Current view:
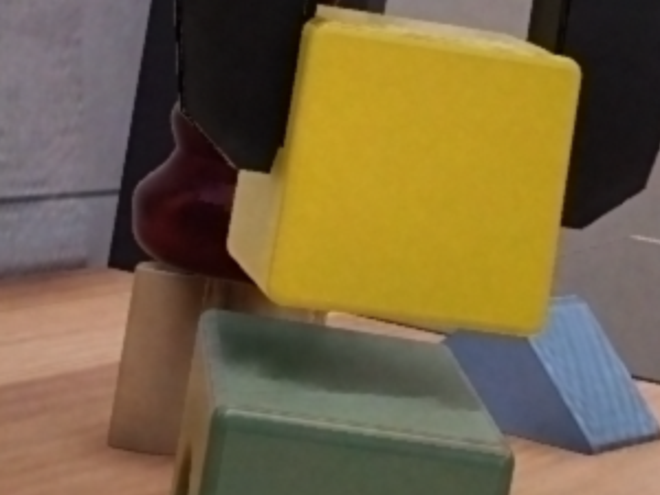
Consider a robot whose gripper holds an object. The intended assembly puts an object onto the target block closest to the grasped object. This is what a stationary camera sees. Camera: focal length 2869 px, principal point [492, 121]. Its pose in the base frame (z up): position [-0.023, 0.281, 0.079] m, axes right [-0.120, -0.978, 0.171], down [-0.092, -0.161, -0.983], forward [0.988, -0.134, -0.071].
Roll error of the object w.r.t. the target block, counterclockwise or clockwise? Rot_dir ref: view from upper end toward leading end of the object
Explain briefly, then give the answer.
Across its leading end, its midline runs from [243, 279] to [511, 314]
Matched to the target block, that would run from [241, 276] to [514, 317]
So it's rolled about 7° counterclockwise
Final answer: counterclockwise
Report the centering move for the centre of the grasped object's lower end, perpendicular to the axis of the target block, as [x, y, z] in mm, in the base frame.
[-0.1, 2.2, 0.0]
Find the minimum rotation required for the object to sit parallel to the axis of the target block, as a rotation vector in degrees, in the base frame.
[0, 1, 0]
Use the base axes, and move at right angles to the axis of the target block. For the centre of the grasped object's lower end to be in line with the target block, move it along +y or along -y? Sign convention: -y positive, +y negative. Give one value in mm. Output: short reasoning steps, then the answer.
Move right ≈ -2.2 mm, along [-0.10, -0.99, 0.00]
Move farther from the camera ≈ -0.3 mm, along [0.99, -0.10, 0.00]
y: -2.2 × -0.99 + -0.3 × -0.1 = 2.2 mm
Final answer: -2.2
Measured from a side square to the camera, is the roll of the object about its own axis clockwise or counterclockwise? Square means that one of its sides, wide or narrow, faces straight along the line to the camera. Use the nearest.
counterclockwise
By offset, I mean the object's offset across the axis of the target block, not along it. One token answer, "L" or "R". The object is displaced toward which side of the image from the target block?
R
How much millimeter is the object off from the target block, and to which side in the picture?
2.2 mm to the right
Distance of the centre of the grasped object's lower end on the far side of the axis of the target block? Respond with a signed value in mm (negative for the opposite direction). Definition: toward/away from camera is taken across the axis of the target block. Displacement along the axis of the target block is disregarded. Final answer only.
0.3
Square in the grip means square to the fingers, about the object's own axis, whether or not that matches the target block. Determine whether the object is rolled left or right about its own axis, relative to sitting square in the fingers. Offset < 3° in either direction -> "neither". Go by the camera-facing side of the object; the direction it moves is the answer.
right
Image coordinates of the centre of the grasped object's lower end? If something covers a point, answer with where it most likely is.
[378, 297]
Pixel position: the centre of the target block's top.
[345, 370]
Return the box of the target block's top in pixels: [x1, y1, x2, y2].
[201, 304, 519, 449]
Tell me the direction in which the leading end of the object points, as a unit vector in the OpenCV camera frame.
[-0.17, 0.98, 0.08]
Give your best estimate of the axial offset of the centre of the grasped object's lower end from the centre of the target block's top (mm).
8.3
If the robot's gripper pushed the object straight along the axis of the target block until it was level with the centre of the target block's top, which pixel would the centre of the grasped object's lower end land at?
[365, 373]
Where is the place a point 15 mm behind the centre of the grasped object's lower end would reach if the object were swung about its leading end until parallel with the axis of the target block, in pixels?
[402, 158]
